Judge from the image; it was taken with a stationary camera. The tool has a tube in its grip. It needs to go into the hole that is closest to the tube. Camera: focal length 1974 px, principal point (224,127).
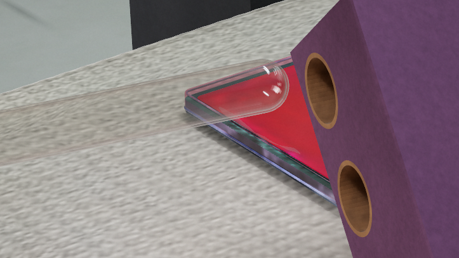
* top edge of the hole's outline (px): (314,57)
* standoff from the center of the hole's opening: 13 mm

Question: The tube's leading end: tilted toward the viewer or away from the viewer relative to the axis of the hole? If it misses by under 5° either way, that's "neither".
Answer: toward

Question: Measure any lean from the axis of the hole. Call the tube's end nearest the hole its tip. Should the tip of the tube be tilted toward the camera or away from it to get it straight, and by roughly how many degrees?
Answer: Away from the camera, 7°
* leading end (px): (287,80)
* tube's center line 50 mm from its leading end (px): (156,107)
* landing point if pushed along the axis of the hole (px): (319,74)

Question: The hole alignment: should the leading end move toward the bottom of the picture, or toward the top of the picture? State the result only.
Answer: down

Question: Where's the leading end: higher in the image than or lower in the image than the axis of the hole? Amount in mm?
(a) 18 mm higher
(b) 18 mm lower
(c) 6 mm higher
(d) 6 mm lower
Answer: c
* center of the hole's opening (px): (321,90)

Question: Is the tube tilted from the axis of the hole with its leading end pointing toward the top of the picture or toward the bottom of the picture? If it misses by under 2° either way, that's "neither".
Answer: neither
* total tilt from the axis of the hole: 7°
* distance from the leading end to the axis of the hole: 6 mm
